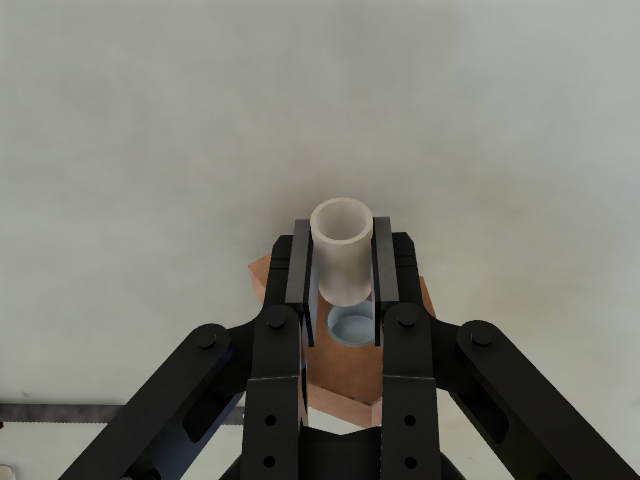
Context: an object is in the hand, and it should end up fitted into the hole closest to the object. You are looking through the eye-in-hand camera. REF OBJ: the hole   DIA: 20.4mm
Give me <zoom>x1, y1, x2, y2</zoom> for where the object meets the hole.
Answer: <zoom>190, 190, 430, 430</zoom>
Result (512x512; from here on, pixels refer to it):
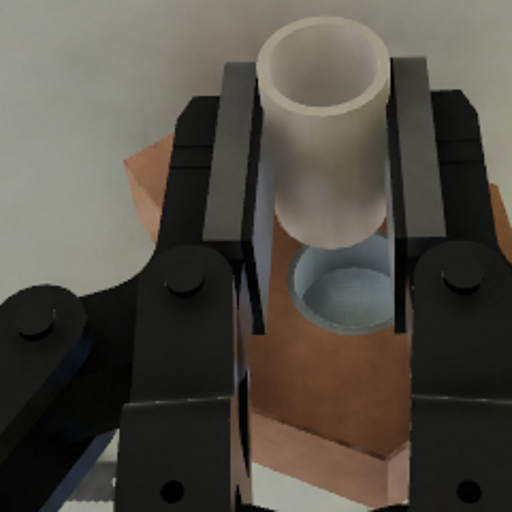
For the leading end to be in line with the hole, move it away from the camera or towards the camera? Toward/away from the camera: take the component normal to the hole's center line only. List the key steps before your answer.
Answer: Leading end at (331, 200), hole at (353, 277)
Gap along the axis ≈ 14.9 mm
Pushed straight in, it lands at (334, 254)
Its miss has a component of 24.2 px away from the camera
Scale that way ≈ 4.66 px/mm
Offset = 24.2 / 4.66 = 5.2 mm
Final answer: towards
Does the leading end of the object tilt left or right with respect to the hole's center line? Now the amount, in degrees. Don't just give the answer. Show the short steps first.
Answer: Leading end at (331, 200)
30 mm back along its center line: (324, 82)
If it were straight, that would be at (324, 69)
The difference has a component of 0.8 px left
At about 6.83 px/mm, that's 0.8 / 6.83 = 0.1 mm
Its tail end leans asin(0.1 / 30) = 0° that way
Final answer: 0°
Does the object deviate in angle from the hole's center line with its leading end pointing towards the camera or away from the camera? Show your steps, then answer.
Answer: Leading end at (331, 200)
30 mm back along its center line: (324, 82)
If it were straight, that would be at (324, 69)
The difference has a component of 12.8 px towards the camera
At about 4.71 px/mm, that's 12.8 / 4.71 = 2.7 mm
Its tail end leans asin(2.7 / 30) = 5° that way, so its leading end points away from the camera
Final answer: away
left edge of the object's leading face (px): (274, 202)
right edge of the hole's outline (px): (413, 275)
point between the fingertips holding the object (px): (327, 131)
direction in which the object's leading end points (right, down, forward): [0.07, 0.64, 0.77]
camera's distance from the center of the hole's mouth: 19.4 cm
